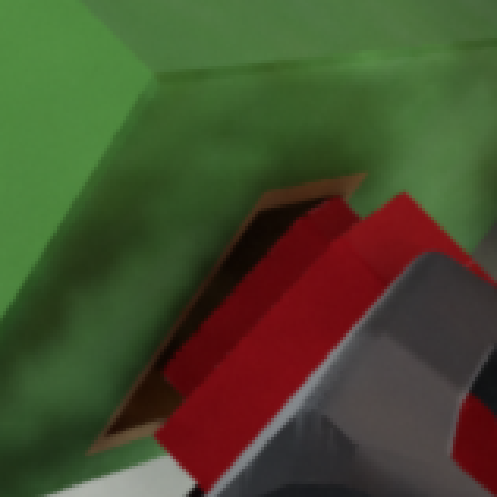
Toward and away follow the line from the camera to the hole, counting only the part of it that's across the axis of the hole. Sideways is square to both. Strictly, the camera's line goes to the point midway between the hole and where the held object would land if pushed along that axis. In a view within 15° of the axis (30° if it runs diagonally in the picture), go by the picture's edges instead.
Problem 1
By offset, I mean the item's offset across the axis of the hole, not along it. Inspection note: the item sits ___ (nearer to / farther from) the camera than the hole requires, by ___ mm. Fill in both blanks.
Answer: Nearer to, 11 mm

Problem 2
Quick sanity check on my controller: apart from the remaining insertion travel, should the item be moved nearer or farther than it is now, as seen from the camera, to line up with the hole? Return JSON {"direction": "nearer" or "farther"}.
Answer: {"direction": "farther"}

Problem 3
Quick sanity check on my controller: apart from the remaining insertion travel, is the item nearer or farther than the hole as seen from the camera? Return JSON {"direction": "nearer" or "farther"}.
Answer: {"direction": "nearer"}

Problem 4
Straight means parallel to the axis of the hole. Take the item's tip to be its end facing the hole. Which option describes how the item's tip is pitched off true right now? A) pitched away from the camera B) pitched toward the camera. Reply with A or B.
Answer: B

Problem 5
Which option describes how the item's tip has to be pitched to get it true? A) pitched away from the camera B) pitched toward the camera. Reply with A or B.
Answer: A

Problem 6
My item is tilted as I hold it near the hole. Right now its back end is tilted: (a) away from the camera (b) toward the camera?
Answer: a

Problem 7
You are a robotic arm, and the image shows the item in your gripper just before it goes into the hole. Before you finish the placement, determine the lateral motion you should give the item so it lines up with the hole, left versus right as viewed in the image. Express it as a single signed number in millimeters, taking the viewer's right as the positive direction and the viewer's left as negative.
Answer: -4 mm

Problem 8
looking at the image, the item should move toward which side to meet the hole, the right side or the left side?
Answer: the left side

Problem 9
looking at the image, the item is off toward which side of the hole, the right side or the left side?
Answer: the right side
